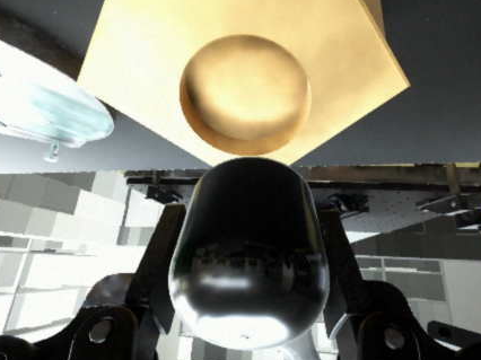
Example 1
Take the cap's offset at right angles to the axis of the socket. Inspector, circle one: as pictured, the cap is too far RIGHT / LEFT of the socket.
Right

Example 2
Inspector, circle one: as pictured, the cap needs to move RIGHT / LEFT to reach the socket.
Left

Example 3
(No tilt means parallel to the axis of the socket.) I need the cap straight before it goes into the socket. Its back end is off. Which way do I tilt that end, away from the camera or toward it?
Away from the camera.

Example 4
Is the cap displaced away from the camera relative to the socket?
Yes

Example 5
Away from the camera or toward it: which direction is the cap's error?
Away from the camera.
